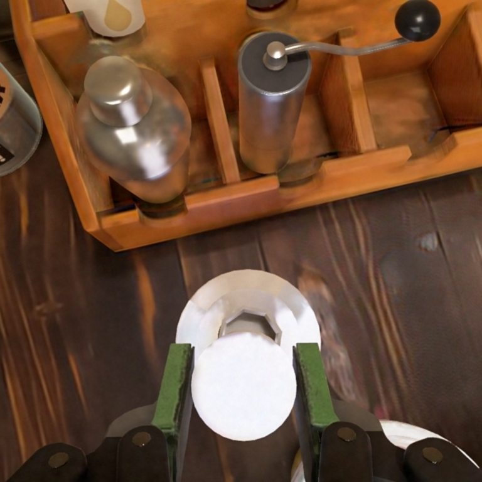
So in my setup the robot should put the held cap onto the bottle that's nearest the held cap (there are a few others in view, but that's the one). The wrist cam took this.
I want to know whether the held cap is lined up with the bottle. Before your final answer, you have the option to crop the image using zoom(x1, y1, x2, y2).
zoom(110, 242, 350, 482)
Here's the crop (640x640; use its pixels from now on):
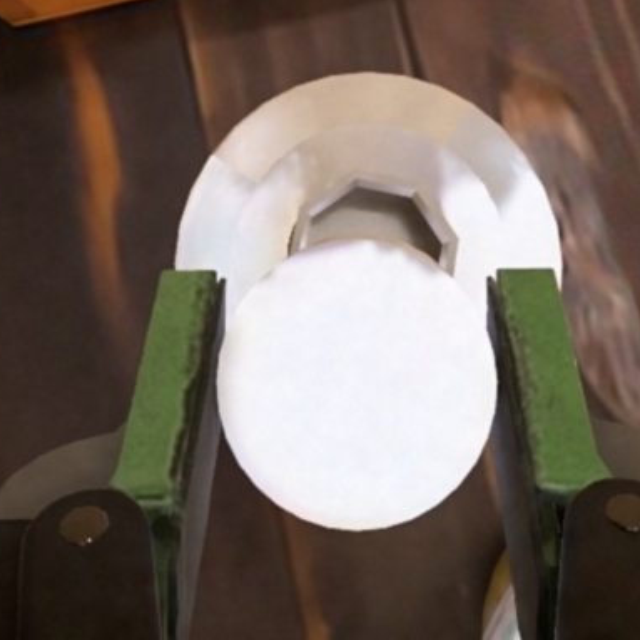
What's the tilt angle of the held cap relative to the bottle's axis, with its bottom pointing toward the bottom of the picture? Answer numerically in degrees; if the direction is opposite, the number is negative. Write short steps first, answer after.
Bottom at (358, 360)
20 mm back along its center line: (356, 383)
If it were straight, that would be at (359, 370)
The difference has a component of 13.4 px toward the bottom of the picture
At about 8.98 px/mm, that's 13.4 / 8.98 = 1.5 mm
Its upper end leans asin(1.5 / 20) = 4° that way, so its bottom points toward the top of the picture
Answer: -4
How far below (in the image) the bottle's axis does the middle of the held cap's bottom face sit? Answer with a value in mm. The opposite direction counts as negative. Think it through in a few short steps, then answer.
Bottom at (358, 360), bottle at (372, 256)
Gap along the axis ≈ 25.2 mm
Pushed straight on, it lands at (358, 349)
Its miss has a component of 93.2 px toward the bottom of the picture
Scale that way ≈ 6.68 px/mm
Offset = 93.2 / 6.68 = 14.0 mm
Answer: 14.0
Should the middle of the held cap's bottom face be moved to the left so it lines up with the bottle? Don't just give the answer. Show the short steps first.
Bottom at (358, 360), bottle at (372, 256)
Gap along the axis ≈ 25.2 mm
Pushed straight on, it lands at (358, 349)
Its miss has a component of 14.2 px to the left
Scale that way ≈ 6.46 px/mm
Offset = 14.2 / 6.46 = 2.2 mm
Answer: no
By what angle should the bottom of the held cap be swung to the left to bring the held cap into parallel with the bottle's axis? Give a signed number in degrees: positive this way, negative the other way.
1
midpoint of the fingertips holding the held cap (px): (356, 340)
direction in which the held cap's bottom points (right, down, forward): [0.03, 0.16, 0.99]
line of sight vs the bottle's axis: 1°
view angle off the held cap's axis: 8°
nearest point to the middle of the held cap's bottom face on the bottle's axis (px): (374, 252)
